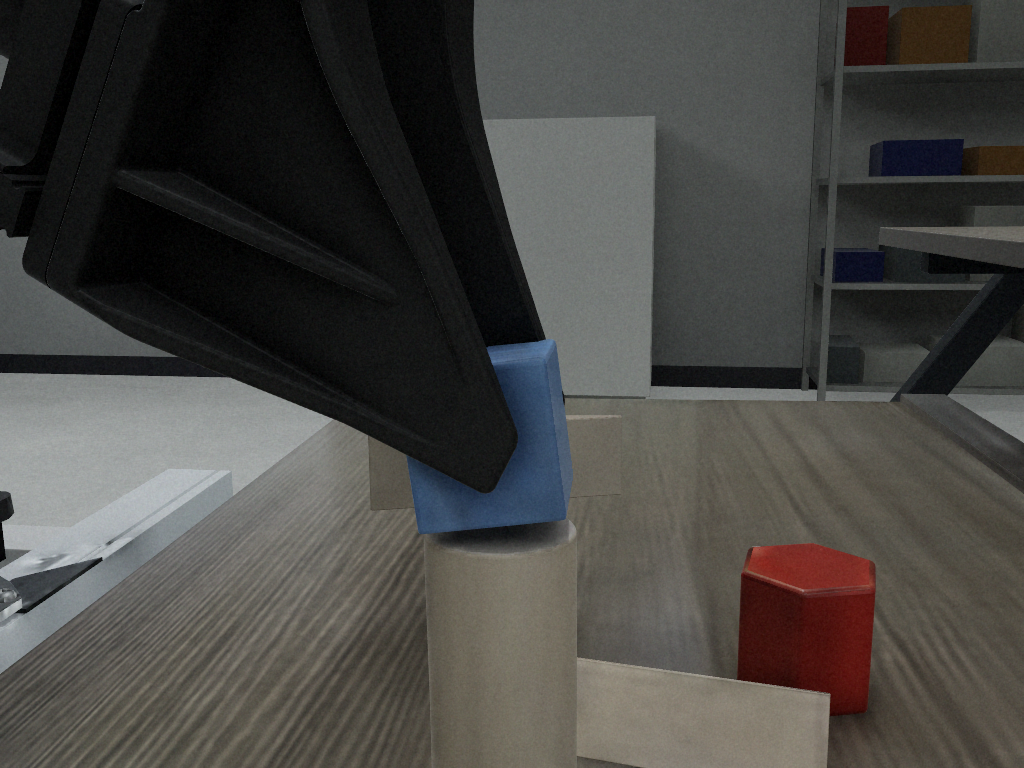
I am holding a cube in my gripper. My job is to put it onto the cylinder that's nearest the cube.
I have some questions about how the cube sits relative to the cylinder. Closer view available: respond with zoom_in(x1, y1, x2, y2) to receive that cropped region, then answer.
zoom_in(370, 360, 680, 670)
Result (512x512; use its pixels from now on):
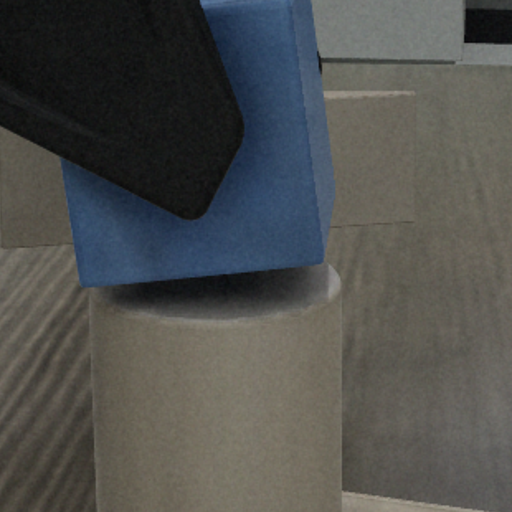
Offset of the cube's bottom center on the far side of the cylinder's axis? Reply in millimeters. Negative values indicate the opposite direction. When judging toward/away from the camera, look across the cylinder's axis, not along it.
0.7
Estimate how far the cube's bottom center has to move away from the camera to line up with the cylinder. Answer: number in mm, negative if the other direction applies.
-0.7
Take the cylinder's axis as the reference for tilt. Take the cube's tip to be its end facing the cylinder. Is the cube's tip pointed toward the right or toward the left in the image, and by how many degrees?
Toward the right, 7°
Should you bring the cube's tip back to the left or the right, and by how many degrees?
The left, 7°
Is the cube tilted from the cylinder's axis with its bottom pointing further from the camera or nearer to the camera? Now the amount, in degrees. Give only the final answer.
Nearer, 2°
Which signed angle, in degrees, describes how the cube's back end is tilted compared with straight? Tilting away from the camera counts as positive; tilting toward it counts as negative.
+2°
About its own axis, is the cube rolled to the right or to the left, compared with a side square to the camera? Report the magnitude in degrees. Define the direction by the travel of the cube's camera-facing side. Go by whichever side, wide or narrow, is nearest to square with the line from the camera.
Left, 9°
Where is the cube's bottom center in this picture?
x=216, y=238
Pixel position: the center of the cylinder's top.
x=215, y=274
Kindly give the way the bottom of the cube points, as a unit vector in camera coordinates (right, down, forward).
[0.13, 0.98, 0.15]
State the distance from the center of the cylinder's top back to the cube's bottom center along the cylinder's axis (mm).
4.1 mm
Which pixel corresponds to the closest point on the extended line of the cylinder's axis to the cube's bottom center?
x=215, y=240
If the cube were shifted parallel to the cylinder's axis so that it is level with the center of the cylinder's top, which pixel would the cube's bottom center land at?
x=216, y=272
